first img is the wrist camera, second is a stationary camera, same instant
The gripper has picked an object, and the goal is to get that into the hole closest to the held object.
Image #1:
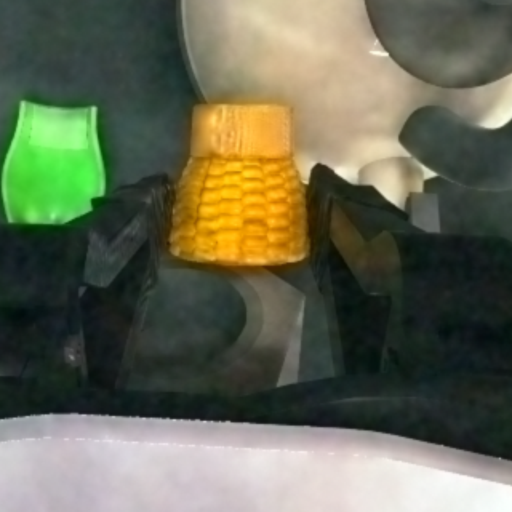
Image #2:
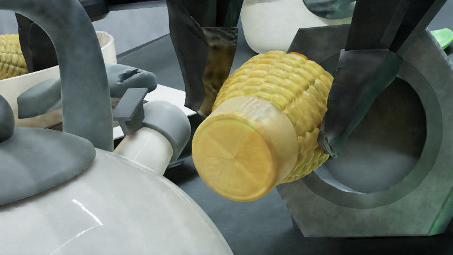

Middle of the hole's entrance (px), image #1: [176, 312]
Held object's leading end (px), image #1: [238, 252]
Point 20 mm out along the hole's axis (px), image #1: [172, 260]
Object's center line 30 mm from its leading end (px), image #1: [241, 141]
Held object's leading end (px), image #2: [287, 109]
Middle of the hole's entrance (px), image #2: [361, 128]
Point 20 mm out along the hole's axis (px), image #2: [347, 122]
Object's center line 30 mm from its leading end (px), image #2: [247, 145]
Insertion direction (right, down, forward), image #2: [0.35, 0.08, 0.93]
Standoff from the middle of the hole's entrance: 23.5 mm
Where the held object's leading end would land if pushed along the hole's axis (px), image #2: [307, 116]
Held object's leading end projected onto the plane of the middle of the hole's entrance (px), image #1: [238, 315]
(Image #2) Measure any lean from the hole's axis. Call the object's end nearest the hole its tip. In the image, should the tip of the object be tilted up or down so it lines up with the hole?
down
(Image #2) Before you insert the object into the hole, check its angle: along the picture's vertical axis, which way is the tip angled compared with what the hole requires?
Up
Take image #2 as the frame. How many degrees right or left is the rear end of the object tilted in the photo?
7.0° left.
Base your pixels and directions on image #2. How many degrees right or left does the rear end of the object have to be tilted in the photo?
7.0° right.
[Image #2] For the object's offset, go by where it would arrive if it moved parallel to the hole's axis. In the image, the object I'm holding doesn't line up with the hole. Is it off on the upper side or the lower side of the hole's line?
upper
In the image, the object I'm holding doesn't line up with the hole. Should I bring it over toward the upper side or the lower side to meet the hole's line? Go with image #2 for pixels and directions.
lower
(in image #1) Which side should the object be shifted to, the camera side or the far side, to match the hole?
The far side, 1.7 mm.
